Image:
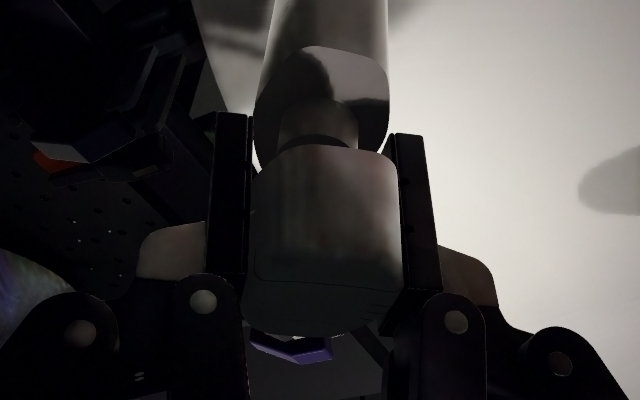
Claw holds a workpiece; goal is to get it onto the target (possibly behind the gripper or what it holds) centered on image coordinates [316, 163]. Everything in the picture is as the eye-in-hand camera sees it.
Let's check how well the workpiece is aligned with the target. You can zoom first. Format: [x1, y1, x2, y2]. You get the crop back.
[210, 40, 510, 340]
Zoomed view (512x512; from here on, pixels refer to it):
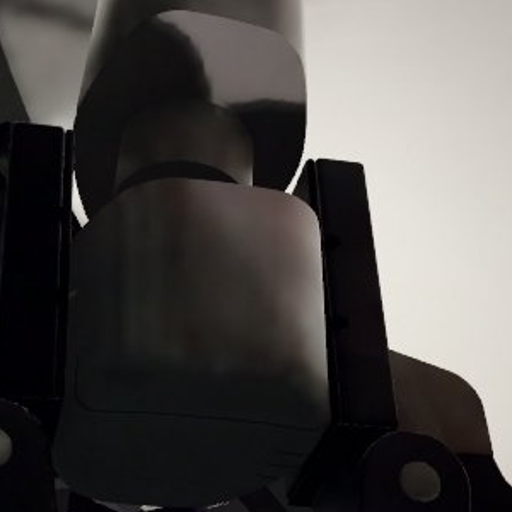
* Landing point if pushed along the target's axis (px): [189, 196]
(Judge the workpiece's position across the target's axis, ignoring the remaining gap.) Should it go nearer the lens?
No
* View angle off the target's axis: 47.7°
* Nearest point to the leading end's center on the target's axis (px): [176, 296]
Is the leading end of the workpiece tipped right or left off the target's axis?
Left
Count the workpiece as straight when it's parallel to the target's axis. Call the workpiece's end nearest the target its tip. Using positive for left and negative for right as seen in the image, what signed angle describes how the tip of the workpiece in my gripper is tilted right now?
3.2°
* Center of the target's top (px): [182, 210]
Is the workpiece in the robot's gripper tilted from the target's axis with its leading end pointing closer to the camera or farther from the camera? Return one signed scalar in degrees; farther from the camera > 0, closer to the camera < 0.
-10.5
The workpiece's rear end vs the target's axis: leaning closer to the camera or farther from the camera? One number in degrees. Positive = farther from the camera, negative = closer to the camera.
10.5
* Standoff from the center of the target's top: 14 mm
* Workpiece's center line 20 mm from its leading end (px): [182, 440]
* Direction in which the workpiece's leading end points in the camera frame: [0.00, -0.88, 0.48]
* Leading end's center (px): [183, 282]
